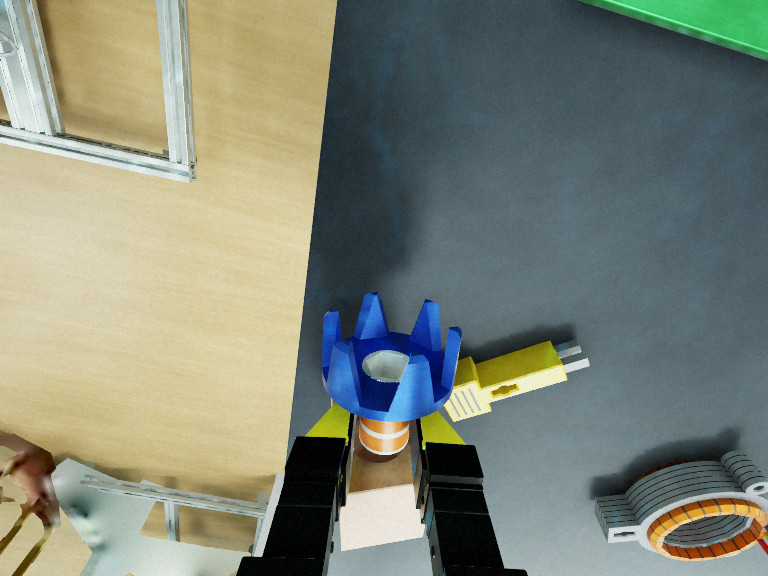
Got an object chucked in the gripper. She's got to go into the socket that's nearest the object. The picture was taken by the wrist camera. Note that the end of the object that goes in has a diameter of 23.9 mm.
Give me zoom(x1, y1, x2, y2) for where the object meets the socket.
zoom(230, 210, 500, 480)
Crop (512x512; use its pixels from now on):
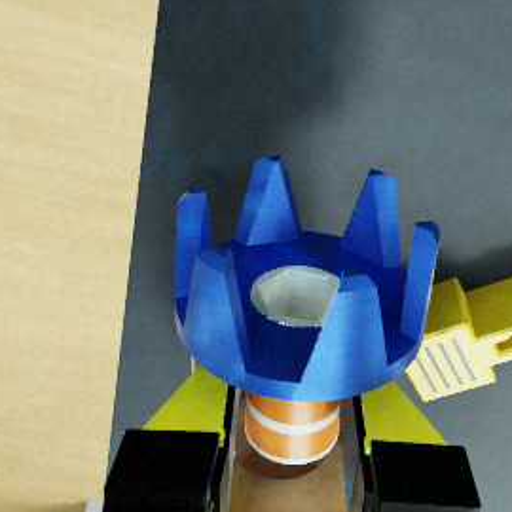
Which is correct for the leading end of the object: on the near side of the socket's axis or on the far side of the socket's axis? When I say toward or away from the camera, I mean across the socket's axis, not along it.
near side
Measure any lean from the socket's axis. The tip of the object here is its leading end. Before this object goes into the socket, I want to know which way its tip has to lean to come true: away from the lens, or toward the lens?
Away from the lens
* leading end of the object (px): (291, 427)
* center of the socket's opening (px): (280, 430)
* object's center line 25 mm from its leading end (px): (297, 349)
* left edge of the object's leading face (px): (245, 423)
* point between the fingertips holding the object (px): (296, 345)
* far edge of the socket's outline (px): (283, 386)
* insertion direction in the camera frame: [-0.04, 0.85, 0.53]
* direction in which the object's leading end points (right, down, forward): [-0.05, 0.91, 0.41]
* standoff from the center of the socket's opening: 4.3 mm
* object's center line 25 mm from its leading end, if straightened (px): (296, 360)
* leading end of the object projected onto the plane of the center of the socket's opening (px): (290, 437)
